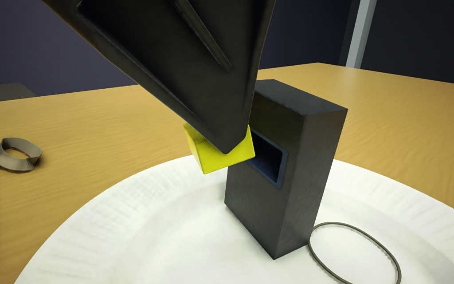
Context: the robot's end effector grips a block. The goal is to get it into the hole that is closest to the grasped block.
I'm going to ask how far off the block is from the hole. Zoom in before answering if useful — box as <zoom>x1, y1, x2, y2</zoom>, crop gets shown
<zoom>140, 20, 340, 220</zoom>
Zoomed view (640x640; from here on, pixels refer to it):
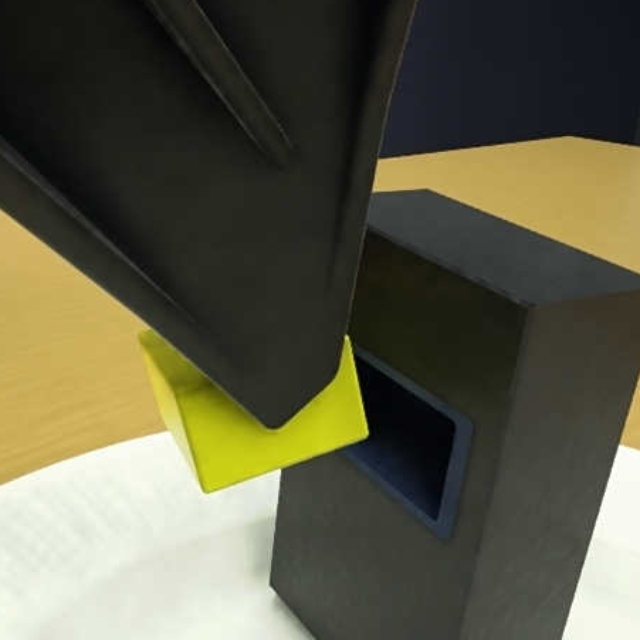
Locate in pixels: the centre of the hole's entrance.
(380, 424)
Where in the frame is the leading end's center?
(322, 356)
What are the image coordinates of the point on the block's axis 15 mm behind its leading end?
(230, 387)
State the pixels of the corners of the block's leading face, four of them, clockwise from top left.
(280, 287), (350, 334), (371, 438), (300, 374)
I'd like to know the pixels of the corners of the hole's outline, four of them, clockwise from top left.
(331, 337), (456, 423), (436, 523), (320, 426)
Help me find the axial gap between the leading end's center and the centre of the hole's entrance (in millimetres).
8.0
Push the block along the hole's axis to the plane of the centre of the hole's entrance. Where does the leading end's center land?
(364, 349)
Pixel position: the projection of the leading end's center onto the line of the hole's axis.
(338, 434)
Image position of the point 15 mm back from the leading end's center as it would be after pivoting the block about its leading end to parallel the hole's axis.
(236, 371)
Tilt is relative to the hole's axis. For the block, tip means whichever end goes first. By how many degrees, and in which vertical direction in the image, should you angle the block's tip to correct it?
7° down
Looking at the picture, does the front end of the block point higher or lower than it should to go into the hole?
higher
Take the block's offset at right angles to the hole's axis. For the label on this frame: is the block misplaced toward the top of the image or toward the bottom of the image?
Top
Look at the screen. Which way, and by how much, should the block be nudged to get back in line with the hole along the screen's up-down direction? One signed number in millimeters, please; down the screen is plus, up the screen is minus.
+12.1 mm
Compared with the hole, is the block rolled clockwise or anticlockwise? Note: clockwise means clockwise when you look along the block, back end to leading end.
Anticlockwise
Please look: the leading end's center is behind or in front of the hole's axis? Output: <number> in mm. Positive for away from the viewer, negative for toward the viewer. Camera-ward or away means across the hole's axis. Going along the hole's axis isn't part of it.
+0.3
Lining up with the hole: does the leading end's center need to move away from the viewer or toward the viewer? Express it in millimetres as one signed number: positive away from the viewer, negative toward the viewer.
-0.3
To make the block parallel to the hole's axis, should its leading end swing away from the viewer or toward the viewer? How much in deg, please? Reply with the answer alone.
18° away
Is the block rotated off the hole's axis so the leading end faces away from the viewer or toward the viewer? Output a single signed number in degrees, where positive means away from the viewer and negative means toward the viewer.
-18
